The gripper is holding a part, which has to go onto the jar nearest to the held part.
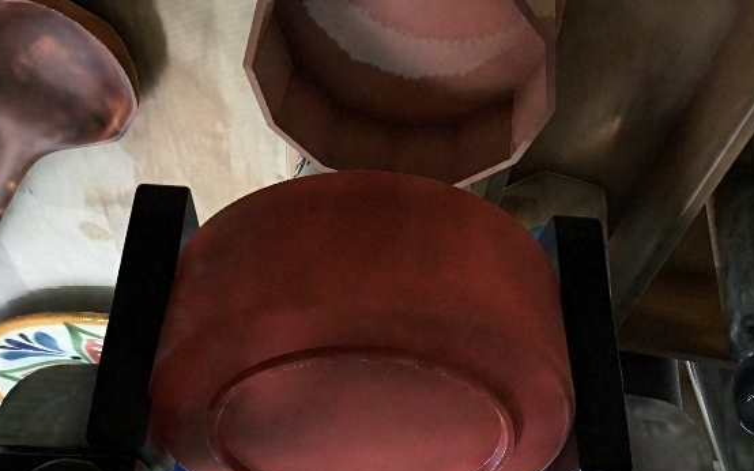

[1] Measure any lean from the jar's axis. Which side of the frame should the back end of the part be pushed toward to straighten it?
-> Left

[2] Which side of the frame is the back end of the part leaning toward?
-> Right

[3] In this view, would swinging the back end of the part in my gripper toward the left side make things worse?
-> No

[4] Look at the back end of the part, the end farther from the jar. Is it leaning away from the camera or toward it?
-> Toward it

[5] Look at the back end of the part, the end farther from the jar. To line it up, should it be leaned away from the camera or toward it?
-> Away

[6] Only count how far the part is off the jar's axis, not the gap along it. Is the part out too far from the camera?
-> Yes

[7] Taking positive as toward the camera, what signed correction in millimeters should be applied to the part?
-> +14.3 mm
